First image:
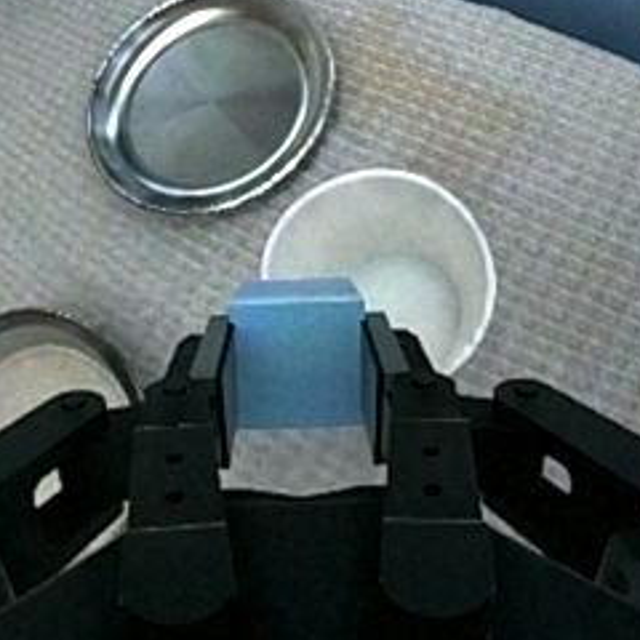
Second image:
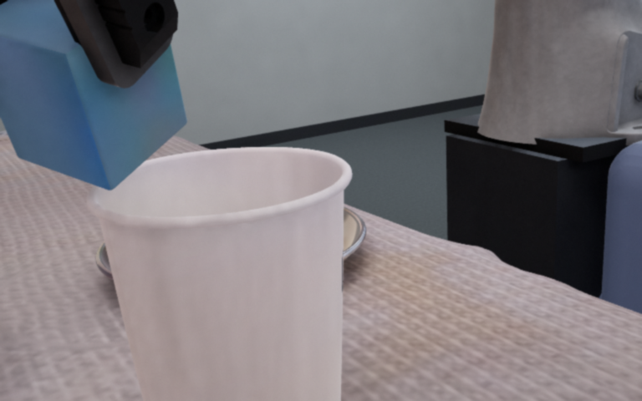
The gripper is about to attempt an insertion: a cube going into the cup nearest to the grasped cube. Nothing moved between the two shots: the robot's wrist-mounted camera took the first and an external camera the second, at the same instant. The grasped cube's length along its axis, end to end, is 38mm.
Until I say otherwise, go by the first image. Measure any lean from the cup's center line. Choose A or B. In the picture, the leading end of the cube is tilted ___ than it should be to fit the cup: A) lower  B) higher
B
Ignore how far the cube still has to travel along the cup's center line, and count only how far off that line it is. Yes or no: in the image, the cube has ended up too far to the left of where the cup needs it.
Yes
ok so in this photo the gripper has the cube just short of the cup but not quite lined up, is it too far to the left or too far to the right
too far to the left
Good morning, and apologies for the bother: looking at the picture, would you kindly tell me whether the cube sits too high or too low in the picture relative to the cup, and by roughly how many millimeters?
Too low, by 17.6 mm
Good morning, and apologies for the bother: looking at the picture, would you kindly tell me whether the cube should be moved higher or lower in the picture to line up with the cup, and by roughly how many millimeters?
Higher, by 17.6 mm
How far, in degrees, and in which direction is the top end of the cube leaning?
13° to the right
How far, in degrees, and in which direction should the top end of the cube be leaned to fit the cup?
13° to the left
